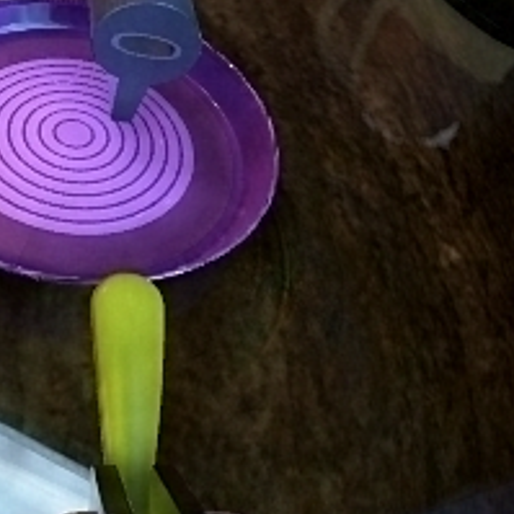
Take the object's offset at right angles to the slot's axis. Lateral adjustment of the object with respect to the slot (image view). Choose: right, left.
Right
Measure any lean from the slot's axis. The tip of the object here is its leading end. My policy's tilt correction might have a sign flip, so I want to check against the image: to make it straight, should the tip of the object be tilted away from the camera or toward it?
The tip should be tilted away from the camera.
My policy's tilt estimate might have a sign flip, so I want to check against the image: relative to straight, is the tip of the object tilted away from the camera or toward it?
The tip is tilted toward the camera.
